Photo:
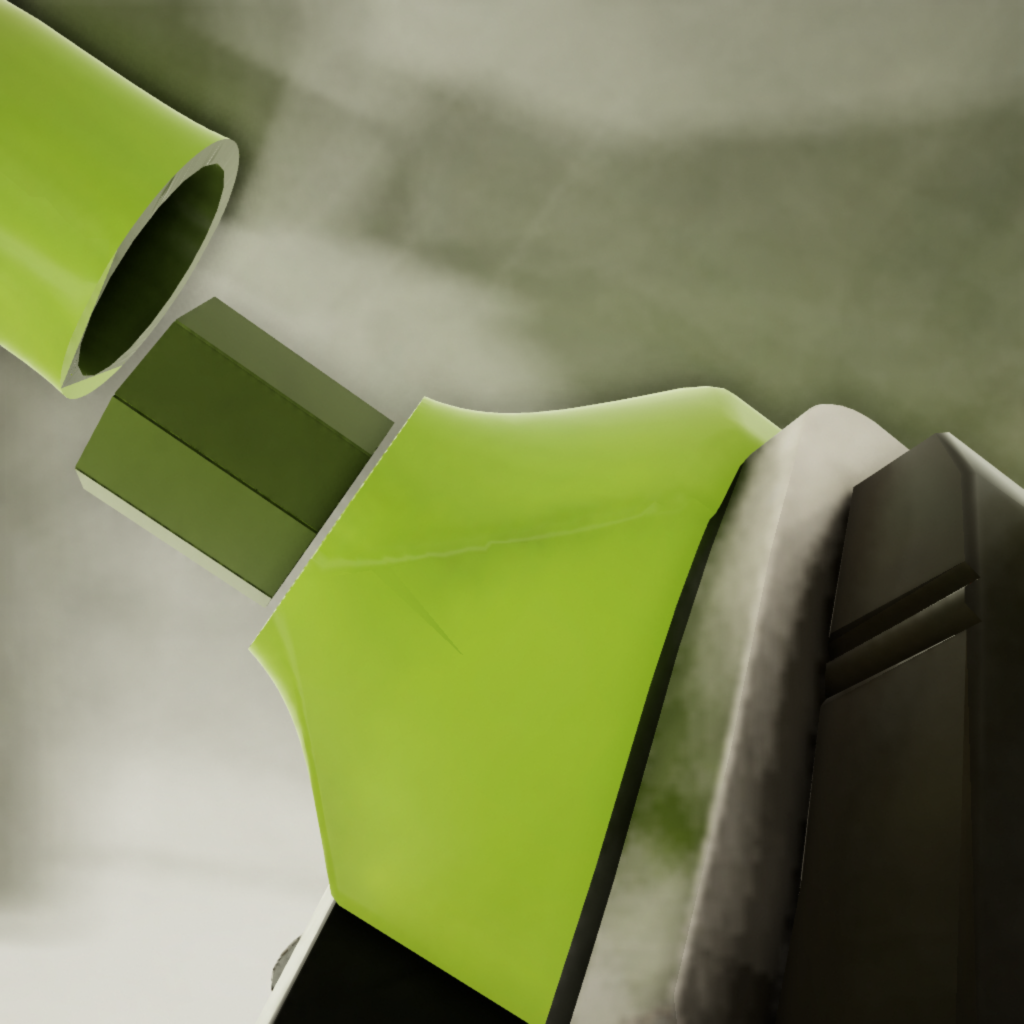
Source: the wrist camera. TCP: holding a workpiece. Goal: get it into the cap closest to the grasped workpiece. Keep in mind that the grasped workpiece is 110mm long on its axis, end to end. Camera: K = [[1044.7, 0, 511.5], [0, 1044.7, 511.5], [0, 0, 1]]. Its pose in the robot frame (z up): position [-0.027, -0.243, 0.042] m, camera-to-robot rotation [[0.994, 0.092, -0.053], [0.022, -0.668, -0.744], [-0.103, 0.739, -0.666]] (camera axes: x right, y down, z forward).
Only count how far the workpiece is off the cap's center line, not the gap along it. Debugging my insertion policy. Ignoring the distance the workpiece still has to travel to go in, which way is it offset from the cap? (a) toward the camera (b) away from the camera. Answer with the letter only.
a
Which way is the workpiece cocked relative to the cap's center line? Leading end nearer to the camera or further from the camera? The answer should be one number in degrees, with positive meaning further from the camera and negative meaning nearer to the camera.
1
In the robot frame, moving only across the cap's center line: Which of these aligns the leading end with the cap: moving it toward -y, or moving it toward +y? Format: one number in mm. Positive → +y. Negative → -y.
1.9
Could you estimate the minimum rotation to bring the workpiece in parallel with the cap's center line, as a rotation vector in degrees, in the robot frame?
[1, 2, 0]
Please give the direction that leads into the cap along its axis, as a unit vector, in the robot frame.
[-0.86, 0.46, -0.21]
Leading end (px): [148, 392]
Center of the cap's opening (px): [153, 271]
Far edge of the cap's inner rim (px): [173, 291]
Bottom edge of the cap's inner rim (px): [83, 376]
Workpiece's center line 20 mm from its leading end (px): [410, 571]
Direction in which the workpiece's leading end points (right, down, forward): [-0.81, -0.57, -0.14]
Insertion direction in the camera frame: [-0.82, -0.54, -0.16]
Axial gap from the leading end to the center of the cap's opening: 4.3 mm
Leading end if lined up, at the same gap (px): [212, 310]
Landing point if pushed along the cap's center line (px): [87, 353]
